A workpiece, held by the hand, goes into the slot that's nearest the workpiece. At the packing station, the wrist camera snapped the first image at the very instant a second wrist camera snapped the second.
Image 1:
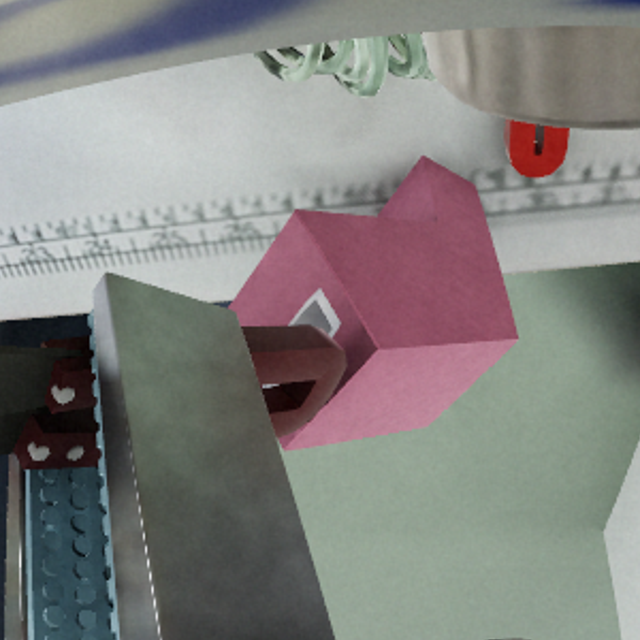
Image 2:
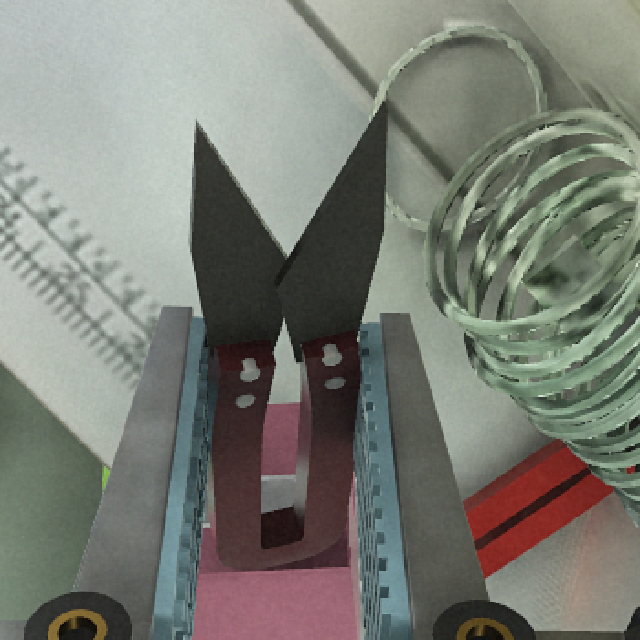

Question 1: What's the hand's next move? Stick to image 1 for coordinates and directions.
Tilt the workpiece's rear end 8° to the far side, pivoting on its leading end. Roll it 13° clockwise, as seen from its rear end. Shift the workpiece 7.1 mm toward the top of the picture and 12.8 mm to the far side. Then push it straight in.

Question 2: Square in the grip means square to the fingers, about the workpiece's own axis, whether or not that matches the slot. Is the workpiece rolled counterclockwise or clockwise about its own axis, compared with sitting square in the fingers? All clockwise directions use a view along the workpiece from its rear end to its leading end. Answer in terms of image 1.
Counterclockwise
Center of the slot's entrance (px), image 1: (294, 349)
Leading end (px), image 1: (322, 380)
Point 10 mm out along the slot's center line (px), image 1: (260, 351)
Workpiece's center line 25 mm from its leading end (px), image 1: (238, 389)
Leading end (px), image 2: (276, 547)
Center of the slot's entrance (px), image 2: (245, 501)
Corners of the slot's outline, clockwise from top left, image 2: (184, 484), (308, 477), (308, 518), (181, 524)
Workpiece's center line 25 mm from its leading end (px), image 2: (279, 483)
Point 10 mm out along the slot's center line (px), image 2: (239, 472)
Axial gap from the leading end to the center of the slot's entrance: 4.0 mm
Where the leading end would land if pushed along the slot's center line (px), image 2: (278, 558)
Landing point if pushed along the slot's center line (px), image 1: (336, 378)
